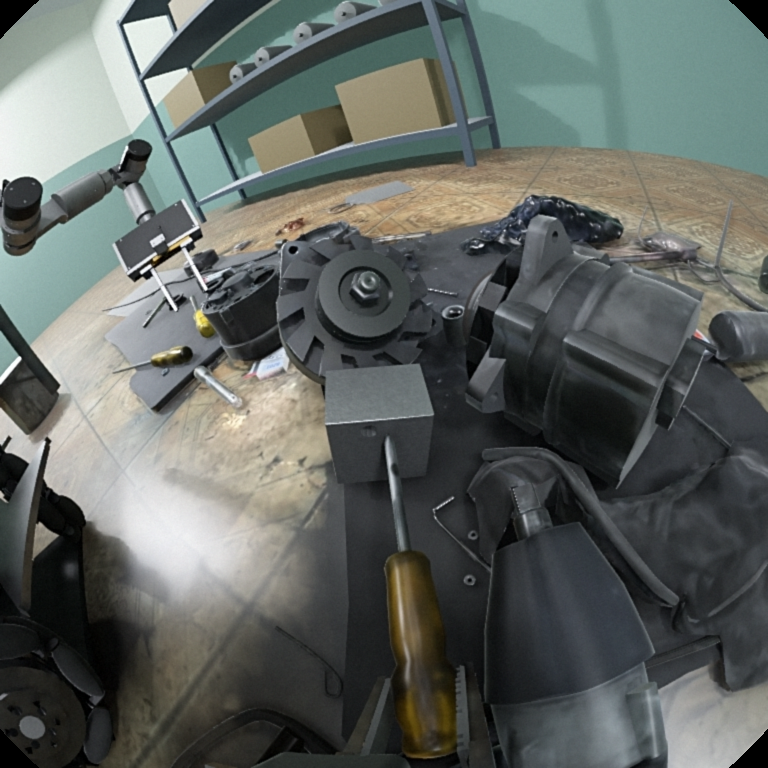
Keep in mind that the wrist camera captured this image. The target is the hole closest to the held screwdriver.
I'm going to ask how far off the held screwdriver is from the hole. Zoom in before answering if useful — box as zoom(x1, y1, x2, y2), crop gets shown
zoom(330, 390, 430, 490)
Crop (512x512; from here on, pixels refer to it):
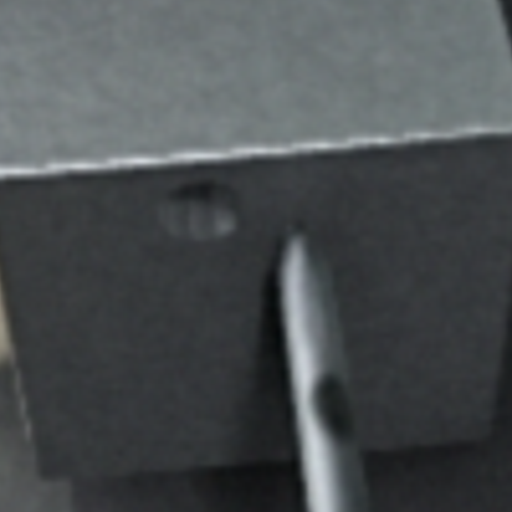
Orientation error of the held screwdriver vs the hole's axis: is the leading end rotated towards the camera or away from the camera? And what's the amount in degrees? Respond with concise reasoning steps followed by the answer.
If it were straight, the held screwdriver would be seen about 50° from end-on
It's seen about 45° from end-on
Its back end leans 50 - 45 = 5° towards the camera, so its leading end points away from the camera
Answer: Away, 5°
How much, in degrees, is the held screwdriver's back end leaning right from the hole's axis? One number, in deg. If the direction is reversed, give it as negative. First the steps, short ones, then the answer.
Leading end at [297, 224]
30 mm back along its center line: [324, 410]
If it were straight, that would be at [327, 422]
The difference has a component of 1.6 px left
At about 8.8 px/mm, that's 1.6 / 8.8 = 0.2 mm
Its back end leans asin(0.2 / 30) = 0° that way
Answer: 0
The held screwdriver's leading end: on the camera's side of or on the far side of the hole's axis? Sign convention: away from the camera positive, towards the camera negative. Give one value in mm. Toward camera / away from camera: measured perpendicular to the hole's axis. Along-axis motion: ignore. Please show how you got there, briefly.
Leading end at [297, 224], hole at [202, 211]
Gap along the axis ≈ 2.1 mm
Pushed straight in, it lands at [295, 212]
Its miss has a component of 12.4 px away from the camera
Scale that way ≈ 5.19 px/mm
Offset = 12.4 / 5.19 = 2.4 mm
Answer: 2.4
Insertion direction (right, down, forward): [-0.11, -0.66, 0.74]
